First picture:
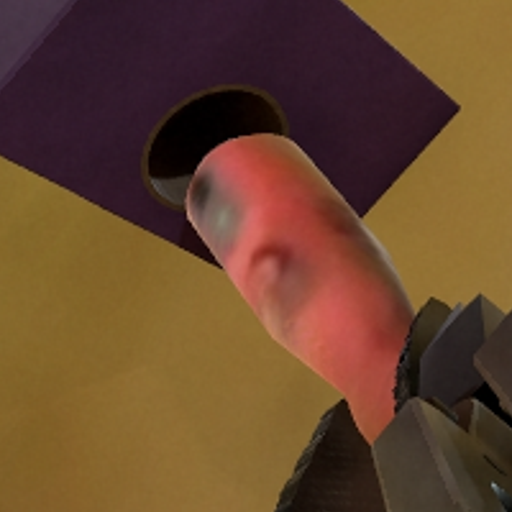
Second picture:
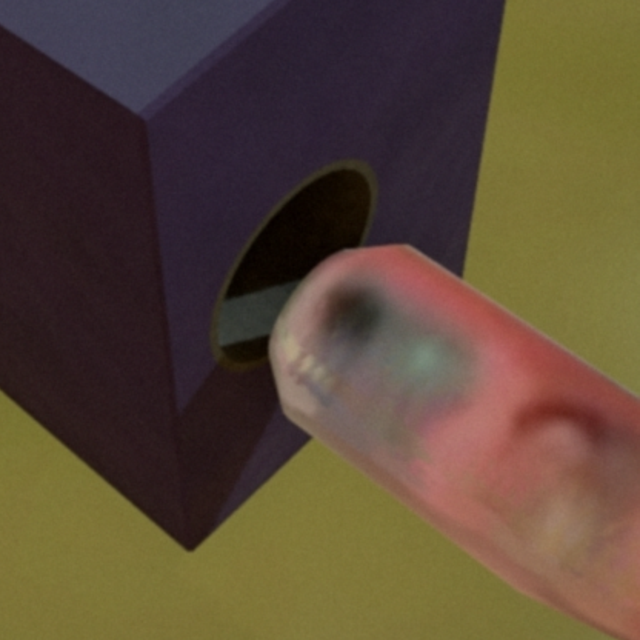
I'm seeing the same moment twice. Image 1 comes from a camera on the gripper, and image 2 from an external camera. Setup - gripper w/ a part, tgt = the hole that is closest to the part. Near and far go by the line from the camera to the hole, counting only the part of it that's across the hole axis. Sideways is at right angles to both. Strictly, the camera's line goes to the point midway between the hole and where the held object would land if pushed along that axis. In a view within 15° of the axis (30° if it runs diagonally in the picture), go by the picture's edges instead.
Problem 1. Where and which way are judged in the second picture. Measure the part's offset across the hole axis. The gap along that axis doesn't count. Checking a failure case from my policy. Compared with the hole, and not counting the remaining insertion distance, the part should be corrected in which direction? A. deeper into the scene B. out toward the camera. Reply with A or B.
B

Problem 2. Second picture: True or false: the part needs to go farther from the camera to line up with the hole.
False

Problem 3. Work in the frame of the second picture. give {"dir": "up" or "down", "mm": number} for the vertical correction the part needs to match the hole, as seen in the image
{"dir": "up", "mm": 2}

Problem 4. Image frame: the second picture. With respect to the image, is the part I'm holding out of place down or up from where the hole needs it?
down
